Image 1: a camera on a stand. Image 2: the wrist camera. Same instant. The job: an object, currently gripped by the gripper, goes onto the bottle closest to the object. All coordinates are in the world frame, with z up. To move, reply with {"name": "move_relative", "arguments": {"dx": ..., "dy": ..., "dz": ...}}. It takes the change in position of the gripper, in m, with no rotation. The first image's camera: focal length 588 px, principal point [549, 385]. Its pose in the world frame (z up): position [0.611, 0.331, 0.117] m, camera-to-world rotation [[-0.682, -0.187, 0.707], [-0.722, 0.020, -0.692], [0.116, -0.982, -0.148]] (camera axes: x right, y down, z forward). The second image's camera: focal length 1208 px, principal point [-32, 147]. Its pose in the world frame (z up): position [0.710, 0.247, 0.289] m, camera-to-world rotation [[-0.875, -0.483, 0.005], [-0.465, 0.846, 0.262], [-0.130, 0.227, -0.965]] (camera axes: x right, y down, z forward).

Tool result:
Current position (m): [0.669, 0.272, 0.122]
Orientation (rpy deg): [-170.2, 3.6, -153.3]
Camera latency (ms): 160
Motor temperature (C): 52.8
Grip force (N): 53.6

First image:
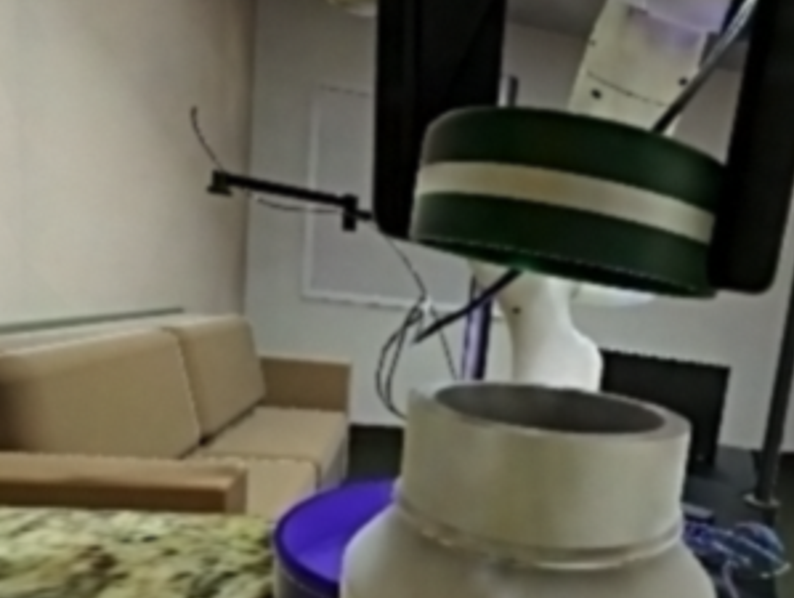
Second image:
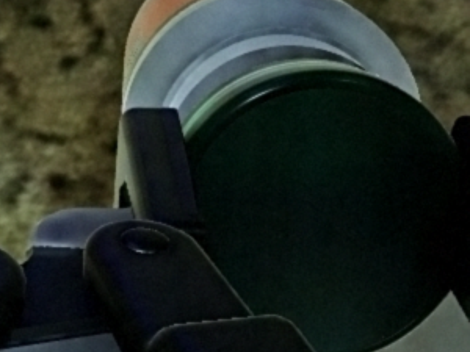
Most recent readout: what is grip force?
53.6 N
